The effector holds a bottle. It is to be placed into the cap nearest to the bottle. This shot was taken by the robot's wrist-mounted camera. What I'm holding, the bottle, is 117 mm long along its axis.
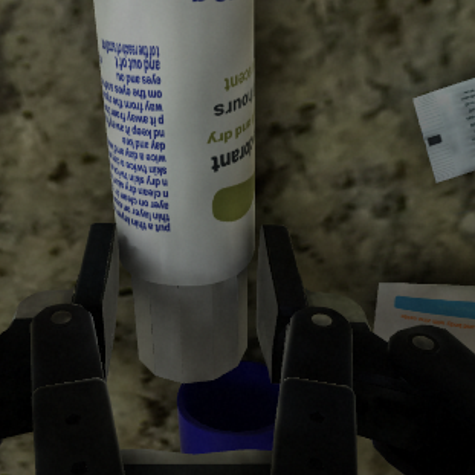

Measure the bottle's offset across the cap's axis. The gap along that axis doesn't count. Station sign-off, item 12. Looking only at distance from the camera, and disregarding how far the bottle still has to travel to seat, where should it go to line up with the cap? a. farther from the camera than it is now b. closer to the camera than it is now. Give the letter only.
a

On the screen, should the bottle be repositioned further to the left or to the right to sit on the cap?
It should be repositioned further to the right.

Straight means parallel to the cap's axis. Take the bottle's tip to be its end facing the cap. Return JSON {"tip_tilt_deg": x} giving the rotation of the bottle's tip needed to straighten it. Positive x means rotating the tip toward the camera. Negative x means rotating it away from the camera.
{"tip_tilt_deg": 7}

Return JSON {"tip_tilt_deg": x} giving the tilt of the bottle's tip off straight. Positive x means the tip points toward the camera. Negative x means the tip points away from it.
{"tip_tilt_deg": -7}

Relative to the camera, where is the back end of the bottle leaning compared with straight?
Toward the camera
